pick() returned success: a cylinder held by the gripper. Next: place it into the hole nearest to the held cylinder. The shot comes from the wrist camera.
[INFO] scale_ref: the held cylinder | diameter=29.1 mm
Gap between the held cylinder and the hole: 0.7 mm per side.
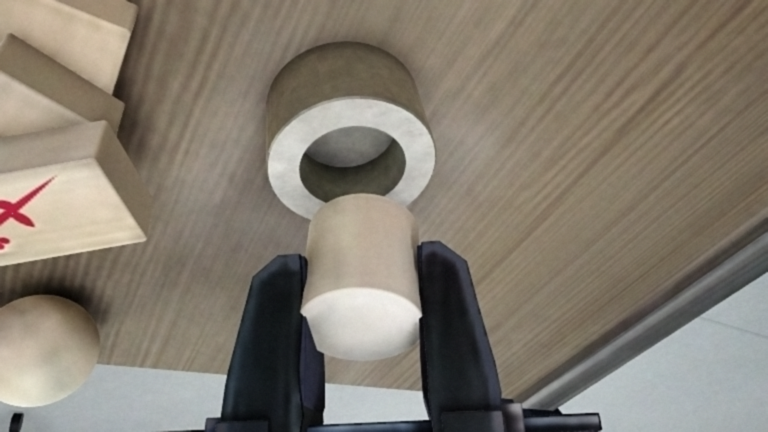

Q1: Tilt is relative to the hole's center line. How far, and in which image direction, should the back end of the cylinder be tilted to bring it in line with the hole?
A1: 8° to the right

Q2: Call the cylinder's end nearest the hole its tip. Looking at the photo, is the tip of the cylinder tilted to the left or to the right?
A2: To the right.

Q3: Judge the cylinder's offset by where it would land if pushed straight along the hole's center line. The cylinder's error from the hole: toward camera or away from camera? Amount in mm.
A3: Away from camera, 4.8 mm.

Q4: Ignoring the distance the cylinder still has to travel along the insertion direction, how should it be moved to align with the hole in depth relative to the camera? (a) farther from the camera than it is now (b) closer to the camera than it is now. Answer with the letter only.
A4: b

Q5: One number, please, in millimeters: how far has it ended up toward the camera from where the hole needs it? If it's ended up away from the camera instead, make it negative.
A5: -4.8 mm

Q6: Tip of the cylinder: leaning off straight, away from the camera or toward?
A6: Away

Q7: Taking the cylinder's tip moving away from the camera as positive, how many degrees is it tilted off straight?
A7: 3°
